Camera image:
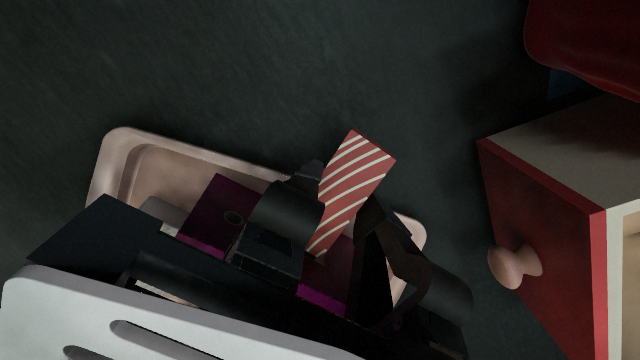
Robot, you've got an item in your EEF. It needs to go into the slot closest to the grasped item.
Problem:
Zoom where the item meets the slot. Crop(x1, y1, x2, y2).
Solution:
crop(230, 140, 400, 310)
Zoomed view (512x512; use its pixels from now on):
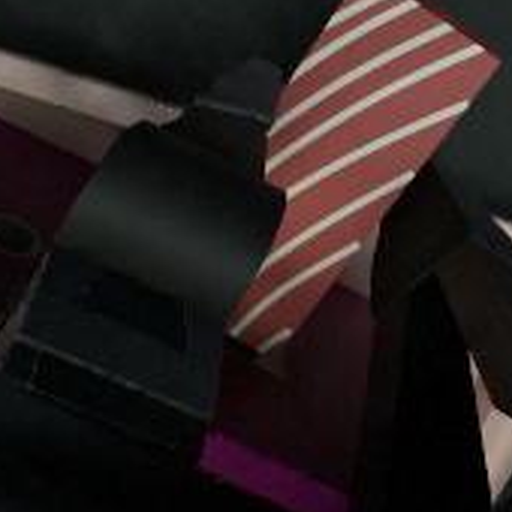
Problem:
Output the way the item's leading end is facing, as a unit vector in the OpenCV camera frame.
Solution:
[-0.52, 0.77, 0.36]
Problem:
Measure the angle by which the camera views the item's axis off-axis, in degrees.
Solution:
58°
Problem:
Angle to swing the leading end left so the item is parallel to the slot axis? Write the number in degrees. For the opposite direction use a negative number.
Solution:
-1
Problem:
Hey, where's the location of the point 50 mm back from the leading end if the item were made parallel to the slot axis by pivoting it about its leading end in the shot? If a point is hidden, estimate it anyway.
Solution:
[355, 108]
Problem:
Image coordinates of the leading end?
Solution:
[216, 312]
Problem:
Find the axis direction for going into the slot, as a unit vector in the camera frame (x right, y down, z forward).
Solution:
[-0.51, 0.79, 0.35]
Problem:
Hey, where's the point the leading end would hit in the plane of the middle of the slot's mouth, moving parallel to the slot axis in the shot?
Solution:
[209, 323]
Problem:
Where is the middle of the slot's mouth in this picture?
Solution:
[210, 326]
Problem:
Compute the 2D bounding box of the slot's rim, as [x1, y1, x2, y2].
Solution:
[143, 282, 272, 371]
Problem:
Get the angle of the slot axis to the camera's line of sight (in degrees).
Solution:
58°
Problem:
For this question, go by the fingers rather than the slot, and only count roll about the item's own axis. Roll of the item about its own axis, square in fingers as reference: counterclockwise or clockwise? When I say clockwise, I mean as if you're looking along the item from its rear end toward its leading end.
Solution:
clockwise
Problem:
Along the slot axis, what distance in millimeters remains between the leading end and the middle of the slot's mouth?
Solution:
3.0 mm
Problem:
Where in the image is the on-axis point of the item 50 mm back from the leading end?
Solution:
[360, 112]
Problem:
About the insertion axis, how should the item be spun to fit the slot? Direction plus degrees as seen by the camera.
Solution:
CCW 12°
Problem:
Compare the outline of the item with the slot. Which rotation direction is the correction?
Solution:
Counterclockwise
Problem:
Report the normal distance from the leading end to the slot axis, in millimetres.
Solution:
0.9 mm
